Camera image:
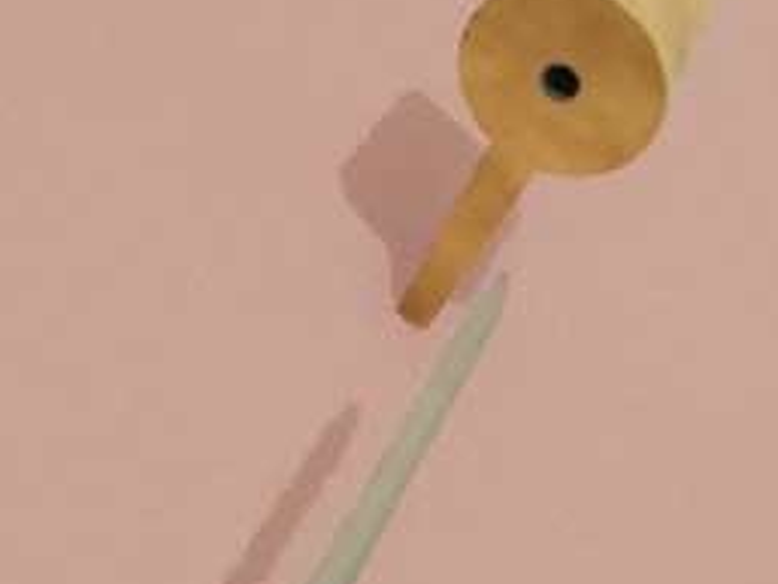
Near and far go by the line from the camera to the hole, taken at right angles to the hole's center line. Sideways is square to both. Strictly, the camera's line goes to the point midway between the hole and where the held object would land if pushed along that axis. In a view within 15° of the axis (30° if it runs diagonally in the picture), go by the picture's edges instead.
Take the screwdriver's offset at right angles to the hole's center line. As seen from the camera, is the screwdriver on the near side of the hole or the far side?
far
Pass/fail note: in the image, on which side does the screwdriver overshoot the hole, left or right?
Right
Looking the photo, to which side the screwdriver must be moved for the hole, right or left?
Left
